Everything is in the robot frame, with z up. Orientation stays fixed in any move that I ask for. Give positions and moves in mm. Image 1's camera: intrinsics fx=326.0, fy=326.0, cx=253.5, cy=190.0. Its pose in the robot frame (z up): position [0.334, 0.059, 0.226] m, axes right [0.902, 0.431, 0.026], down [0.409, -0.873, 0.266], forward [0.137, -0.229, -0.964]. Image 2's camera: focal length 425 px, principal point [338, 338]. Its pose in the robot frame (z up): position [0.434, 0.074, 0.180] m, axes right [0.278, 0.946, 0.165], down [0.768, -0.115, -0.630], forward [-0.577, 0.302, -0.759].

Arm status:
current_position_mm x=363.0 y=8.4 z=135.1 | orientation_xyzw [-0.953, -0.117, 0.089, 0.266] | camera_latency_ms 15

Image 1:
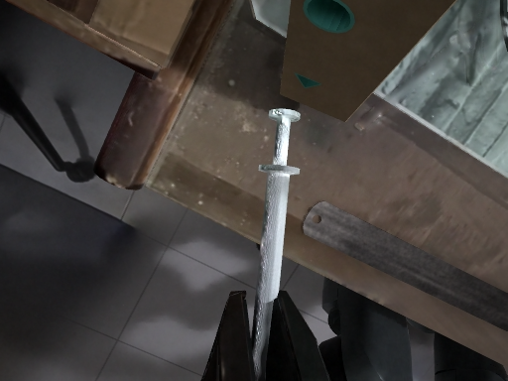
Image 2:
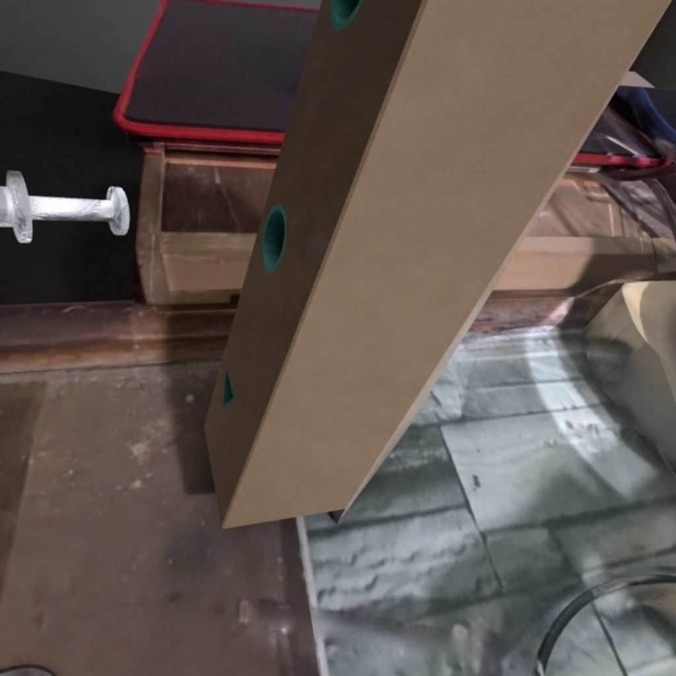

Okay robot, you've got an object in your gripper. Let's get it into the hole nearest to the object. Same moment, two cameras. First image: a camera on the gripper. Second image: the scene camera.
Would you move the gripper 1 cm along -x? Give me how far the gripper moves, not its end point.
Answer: x=-10.0 y=0.0 z=0.0

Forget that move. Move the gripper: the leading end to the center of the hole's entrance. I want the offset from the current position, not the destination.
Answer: x=0.0 y=33.6 z=-9.3
